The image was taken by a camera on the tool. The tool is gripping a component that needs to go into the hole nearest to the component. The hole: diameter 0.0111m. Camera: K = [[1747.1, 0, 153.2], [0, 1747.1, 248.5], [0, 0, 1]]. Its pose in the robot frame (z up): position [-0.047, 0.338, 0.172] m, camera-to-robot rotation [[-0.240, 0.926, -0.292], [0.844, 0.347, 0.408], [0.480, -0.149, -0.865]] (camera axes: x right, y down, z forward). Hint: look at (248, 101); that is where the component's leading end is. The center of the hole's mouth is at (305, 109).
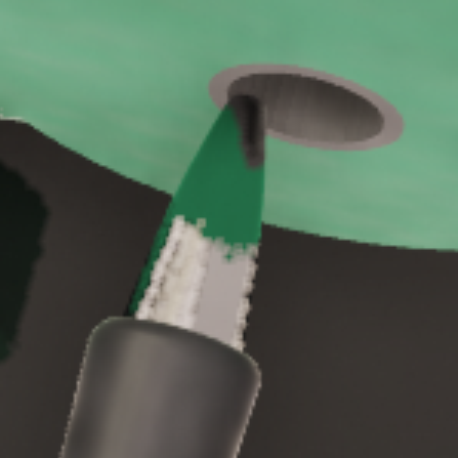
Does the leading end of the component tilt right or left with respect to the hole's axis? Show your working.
Leading end at (248, 101)
20 mm back along its center line: (171, 373)
If it were straight, that would be at (180, 373)
The difference has a component of 9.4 px left
At about 15.1 px/mm, that's 9.4 / 15.1 = 0.6 mm
Its back end leans asin(0.6 / 20) = 2° that way, so its leading end points right
Answer: Right
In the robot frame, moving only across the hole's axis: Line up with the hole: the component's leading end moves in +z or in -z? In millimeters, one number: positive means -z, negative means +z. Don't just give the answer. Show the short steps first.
Move right ≈ 4.0 mm, along [0.00, 0.88, 0.47]
Move away from the camera ≈ -0.2 mm, along [0.00, 0.47, -0.88]
z: 4.0 × 0.47 + -0.2 × -0.88 = 2.1 mm
Answer: -2.1
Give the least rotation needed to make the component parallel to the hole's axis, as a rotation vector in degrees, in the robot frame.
[0, -2, 1]
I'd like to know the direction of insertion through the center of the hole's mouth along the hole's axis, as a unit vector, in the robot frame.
[-1.00, 0.00, 0.00]
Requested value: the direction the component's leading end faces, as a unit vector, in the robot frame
[-1.00, 0.01, 0.04]
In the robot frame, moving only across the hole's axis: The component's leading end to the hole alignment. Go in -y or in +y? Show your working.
Move right ≈ 4.0 mm, along [0.00, 0.88, 0.47]
Move away from the camera ≈ -0.2 mm, along [0.00, 0.47, -0.88]
y: 4.0 × 0.88 + -0.2 × 0.47 = 3.4 mm
Answer: +y
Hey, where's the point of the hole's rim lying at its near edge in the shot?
(314, 77)
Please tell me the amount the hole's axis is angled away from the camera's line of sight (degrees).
67°
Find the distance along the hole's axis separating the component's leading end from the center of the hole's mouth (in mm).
0.3 mm
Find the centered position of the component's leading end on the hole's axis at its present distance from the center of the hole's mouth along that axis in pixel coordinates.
(304, 113)
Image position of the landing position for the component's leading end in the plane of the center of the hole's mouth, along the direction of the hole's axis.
(249, 97)
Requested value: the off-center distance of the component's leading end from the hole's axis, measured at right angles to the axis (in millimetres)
4.0 mm
